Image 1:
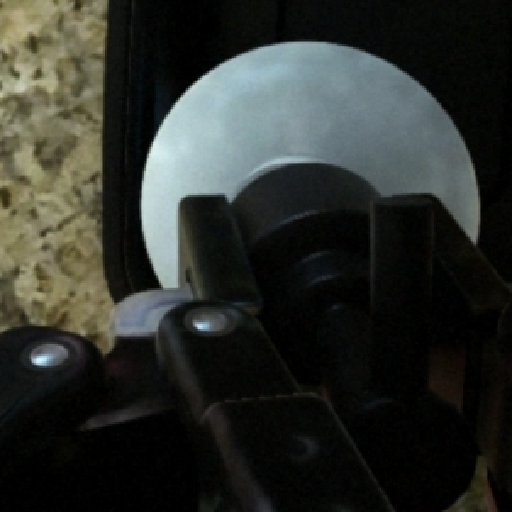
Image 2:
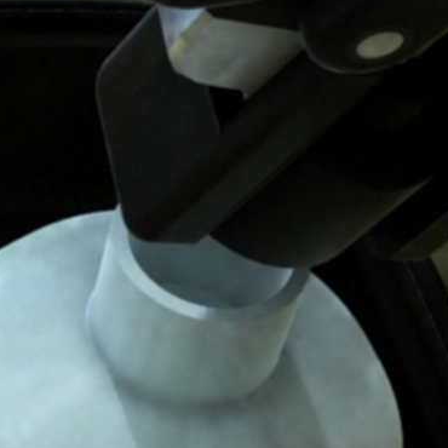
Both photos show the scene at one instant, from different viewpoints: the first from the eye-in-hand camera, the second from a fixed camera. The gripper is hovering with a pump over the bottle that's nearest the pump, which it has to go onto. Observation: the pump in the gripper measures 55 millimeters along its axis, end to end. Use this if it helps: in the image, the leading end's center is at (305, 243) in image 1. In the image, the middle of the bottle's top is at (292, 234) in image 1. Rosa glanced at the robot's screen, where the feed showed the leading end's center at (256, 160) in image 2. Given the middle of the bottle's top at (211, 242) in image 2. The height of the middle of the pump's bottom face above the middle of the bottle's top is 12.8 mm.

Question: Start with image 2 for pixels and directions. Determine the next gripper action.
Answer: Tilt the pump's back end 20.5° left and 7.1° away from the camera, pivoting on its leading end. Shift the pump 2.1 mm left and 1.8 mm toward the camera. Then slide it straight on.
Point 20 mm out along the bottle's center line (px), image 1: (284, 252)
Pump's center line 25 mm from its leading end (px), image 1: (341, 324)
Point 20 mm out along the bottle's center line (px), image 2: (249, 118)
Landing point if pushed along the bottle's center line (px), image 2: (232, 237)
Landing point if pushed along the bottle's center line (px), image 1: (309, 232)
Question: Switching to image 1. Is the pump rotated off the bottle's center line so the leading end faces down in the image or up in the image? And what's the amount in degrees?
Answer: Up, 16.6°
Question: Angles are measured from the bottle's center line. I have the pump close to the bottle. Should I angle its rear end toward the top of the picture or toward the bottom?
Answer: Top
